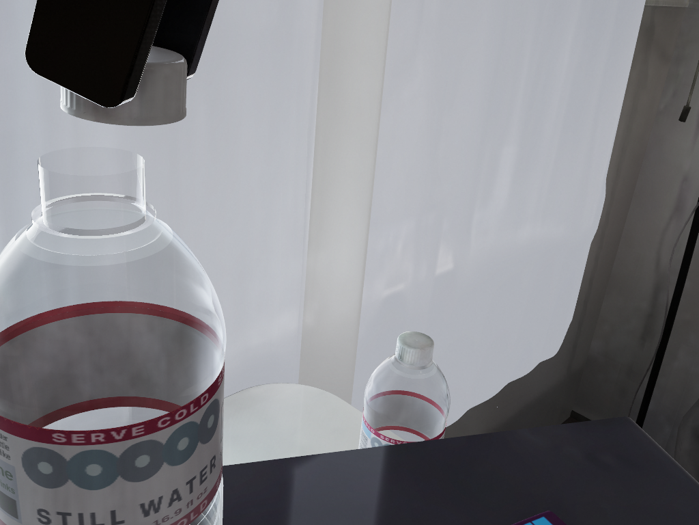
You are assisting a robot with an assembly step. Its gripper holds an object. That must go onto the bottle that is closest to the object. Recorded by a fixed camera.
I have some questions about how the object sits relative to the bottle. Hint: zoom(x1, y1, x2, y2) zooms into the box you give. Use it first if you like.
zoom(0, 30, 310, 340)
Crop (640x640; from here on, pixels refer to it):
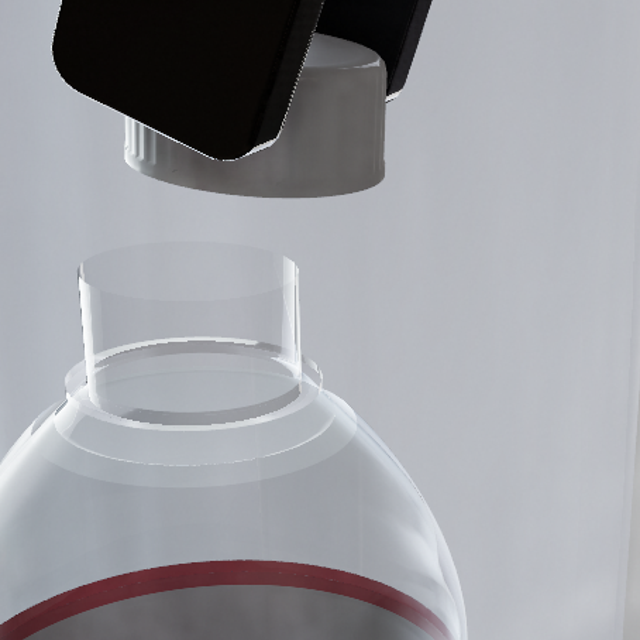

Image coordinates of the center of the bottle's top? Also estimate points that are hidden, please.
(196, 373)

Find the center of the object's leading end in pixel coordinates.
(257, 163)

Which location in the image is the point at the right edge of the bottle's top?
(322, 371)

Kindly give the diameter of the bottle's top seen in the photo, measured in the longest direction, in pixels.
257 px

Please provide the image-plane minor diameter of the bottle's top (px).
87 px

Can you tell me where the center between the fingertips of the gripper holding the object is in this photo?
(232, 93)

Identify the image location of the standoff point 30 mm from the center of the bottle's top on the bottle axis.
(183, 116)

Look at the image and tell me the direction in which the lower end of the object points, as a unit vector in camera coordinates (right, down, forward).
[-0.14, 0.90, 0.42]

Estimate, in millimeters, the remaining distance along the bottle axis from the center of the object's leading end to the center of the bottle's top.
26 mm

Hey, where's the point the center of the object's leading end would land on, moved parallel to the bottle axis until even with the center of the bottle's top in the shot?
(264, 381)

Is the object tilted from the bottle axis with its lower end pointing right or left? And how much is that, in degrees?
left, 2.1°

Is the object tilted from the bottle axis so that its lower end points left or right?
left

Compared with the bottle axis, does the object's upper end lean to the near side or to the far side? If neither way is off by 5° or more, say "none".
none

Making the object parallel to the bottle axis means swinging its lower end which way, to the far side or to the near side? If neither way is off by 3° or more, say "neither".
neither

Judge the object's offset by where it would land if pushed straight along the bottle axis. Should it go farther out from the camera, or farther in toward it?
Farther out from the camera, 3 mm.

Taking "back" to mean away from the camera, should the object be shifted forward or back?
back

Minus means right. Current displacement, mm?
-8 mm

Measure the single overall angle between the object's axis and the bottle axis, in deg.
2.5°
